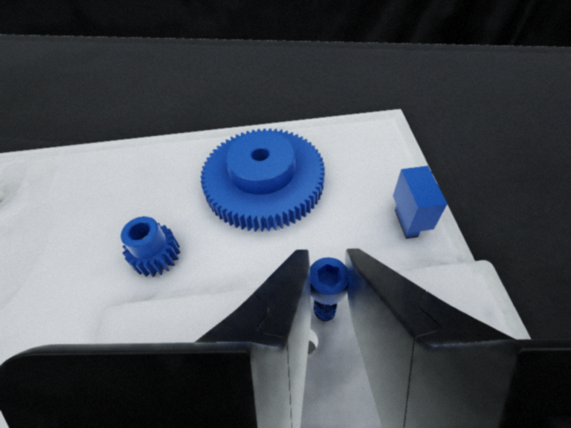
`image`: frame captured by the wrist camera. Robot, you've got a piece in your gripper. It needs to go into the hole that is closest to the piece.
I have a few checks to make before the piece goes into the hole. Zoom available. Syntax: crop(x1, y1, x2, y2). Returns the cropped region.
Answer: crop(240, 240, 390, 390)
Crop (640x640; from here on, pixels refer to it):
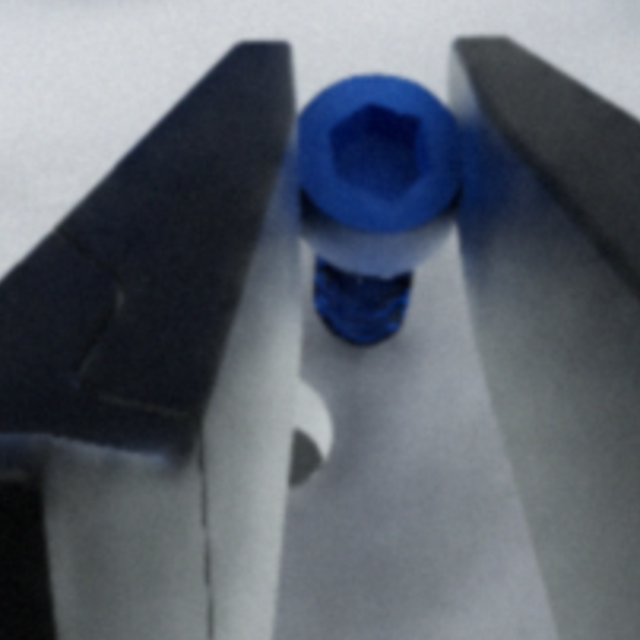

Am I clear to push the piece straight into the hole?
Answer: Not yet. Move the piece 6 mm to the left and 11 mm toward the viewer. Then slide it straight in.

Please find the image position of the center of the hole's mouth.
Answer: [275, 429]

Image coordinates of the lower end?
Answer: [360, 300]

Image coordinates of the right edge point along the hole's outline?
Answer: [331, 434]

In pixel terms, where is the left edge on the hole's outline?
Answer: [220, 424]

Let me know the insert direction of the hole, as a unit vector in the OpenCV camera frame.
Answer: [0.05, 0.59, 0.81]

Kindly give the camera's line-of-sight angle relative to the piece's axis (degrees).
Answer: 21

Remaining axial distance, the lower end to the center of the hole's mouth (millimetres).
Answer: 2 mm

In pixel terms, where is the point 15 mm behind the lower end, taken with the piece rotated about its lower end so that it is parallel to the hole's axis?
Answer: [368, 228]

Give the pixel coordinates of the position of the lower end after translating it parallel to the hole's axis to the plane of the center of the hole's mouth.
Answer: [359, 307]
